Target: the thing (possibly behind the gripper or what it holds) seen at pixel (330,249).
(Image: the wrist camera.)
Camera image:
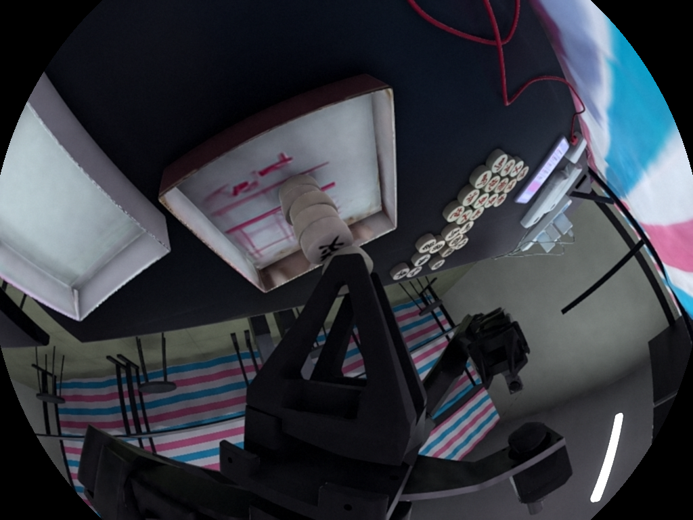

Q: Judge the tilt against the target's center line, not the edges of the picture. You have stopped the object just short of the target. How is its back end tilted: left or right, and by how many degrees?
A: Right, 9.8°

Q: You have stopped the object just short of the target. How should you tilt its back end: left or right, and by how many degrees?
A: Left, 9.8°

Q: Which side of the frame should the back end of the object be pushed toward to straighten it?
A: Left

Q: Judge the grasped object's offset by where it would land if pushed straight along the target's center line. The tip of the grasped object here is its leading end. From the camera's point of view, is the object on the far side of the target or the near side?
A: The far side

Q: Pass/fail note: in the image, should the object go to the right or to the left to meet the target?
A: To the left

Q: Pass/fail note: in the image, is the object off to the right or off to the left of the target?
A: Off to the right

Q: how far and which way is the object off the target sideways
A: 2.0 mm right

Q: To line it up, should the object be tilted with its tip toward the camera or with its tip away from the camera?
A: Tilt it 4.8° with its tip toward the camera.

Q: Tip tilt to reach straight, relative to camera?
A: 4.8° toward the camera.

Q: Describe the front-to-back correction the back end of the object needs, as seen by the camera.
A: Leaning away from the camera
